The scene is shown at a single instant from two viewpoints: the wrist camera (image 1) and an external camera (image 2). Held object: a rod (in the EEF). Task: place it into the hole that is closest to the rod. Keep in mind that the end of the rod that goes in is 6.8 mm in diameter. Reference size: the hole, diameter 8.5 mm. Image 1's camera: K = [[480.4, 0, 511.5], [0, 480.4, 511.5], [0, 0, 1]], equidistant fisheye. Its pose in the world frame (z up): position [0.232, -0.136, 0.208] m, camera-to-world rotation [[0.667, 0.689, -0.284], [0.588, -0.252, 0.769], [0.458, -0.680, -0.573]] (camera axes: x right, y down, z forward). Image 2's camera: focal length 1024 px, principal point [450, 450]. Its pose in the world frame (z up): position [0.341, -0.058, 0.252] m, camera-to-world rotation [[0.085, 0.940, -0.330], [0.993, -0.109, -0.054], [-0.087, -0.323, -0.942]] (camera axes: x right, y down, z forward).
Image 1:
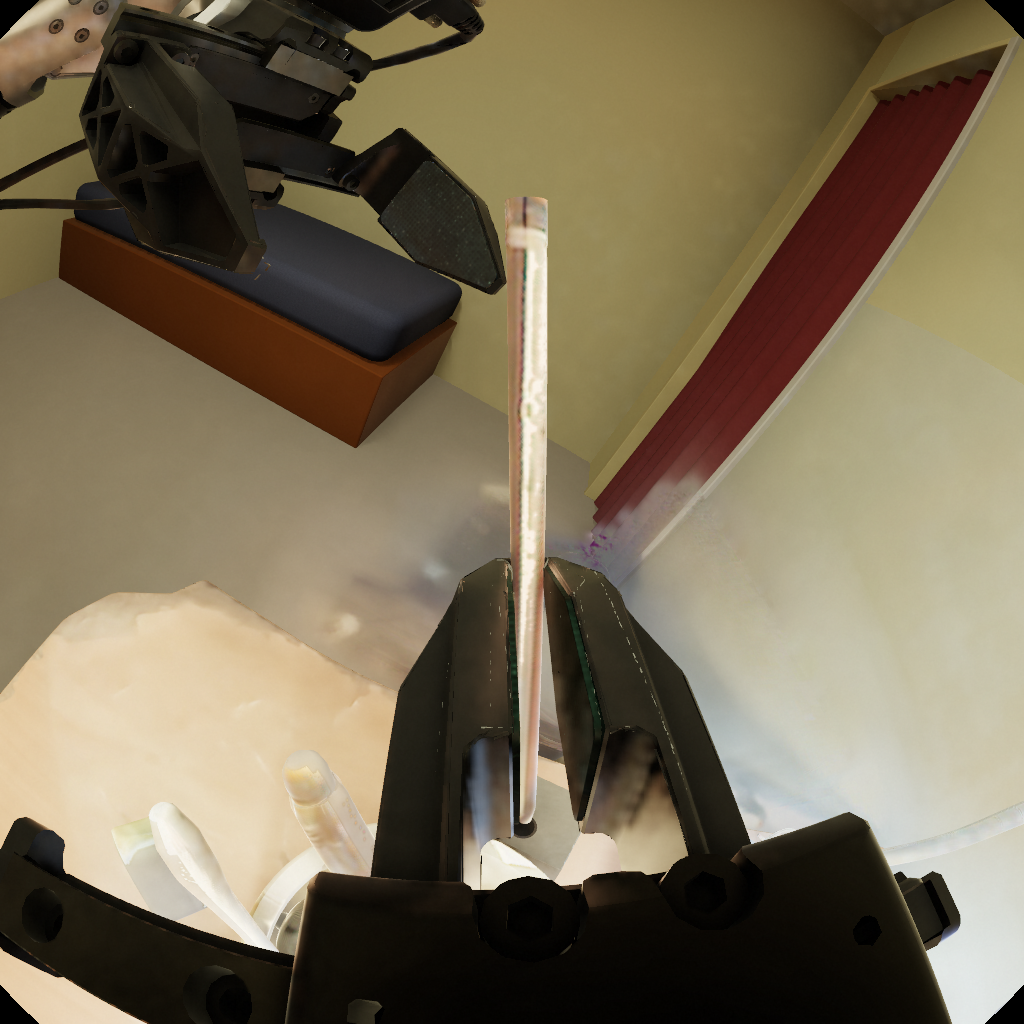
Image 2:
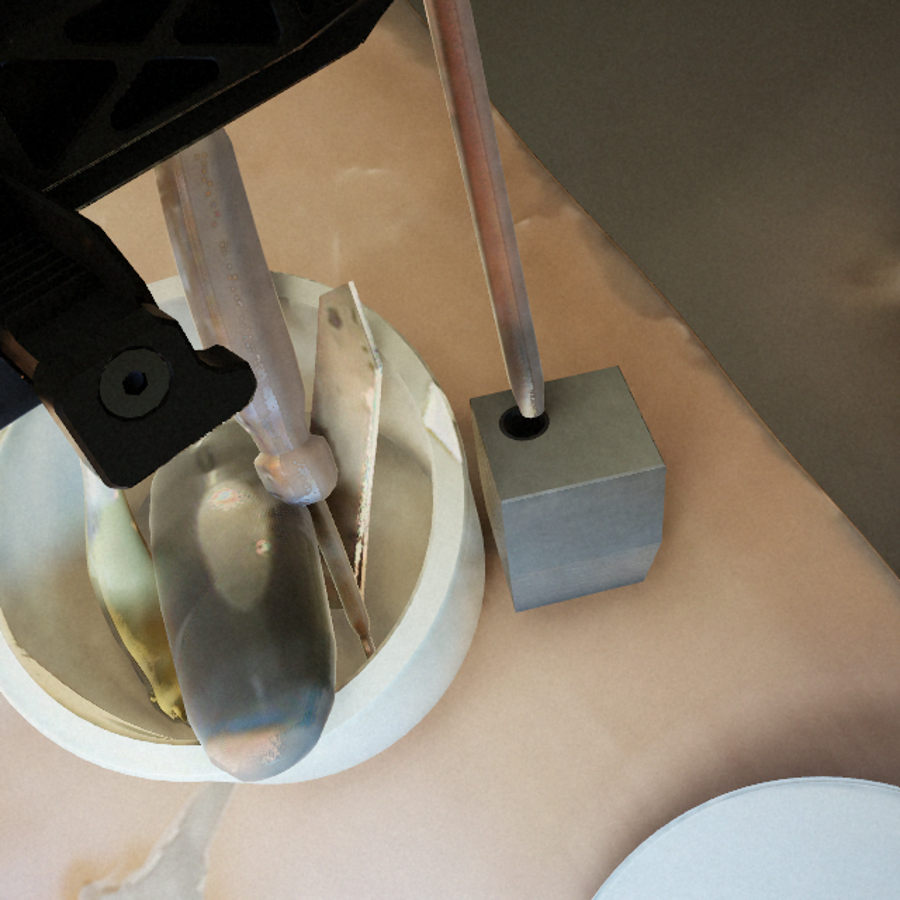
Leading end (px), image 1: [524, 818]
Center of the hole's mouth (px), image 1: [522, 825]
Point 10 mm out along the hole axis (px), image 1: [527, 812]
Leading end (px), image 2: [532, 410]
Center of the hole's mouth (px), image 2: [524, 422]
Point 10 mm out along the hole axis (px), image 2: [521, 386]
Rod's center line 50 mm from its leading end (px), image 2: [485, 183]
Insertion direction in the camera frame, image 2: [0.11, 0.67, 0.73]
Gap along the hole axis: 2.4 mm
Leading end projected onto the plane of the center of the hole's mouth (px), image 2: [533, 418]
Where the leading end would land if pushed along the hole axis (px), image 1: [523, 821]

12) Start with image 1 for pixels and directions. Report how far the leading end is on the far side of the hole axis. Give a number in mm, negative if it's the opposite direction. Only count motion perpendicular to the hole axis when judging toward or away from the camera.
2.1

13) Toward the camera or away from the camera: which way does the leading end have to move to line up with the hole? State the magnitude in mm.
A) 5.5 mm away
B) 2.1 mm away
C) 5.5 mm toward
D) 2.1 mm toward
D

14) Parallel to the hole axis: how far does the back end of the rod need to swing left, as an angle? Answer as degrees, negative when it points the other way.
-9
